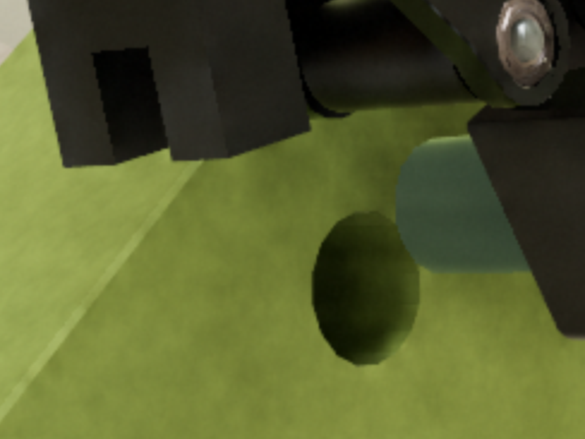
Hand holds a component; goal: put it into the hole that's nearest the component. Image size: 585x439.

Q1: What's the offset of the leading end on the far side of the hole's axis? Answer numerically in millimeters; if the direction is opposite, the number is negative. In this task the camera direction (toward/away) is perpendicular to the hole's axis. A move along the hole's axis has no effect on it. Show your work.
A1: Leading end at (431, 206), hole at (367, 288)
Gap along the axis ≈ 6.4 mm
Pushed straight in, it lands at (368, 209)
Its miss has a component of 3.5 px away from the camera
Scale that way ≈ 9.29 px/mm
Offset = 3.5 / 9.29 = 0.4 mm
Answer: 0.4
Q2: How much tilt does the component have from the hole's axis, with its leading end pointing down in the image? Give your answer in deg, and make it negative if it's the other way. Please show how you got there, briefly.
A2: Leading end at (431, 206)
10 mm back along its center line: (533, 201)
If it were straight, that would be at (534, 201)
The difference has a component of 0.2 px down in the image
At about 14.05 px/mm, that's 0.2 / 14.05 = 0.0 mm
Its back end leans asin(0.0 / 10) = 0° that way
Answer: 0
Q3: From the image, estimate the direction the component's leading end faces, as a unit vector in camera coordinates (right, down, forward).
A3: [-0.76, 0.07, 0.64]
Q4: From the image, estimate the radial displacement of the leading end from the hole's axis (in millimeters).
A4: 6.0 mm
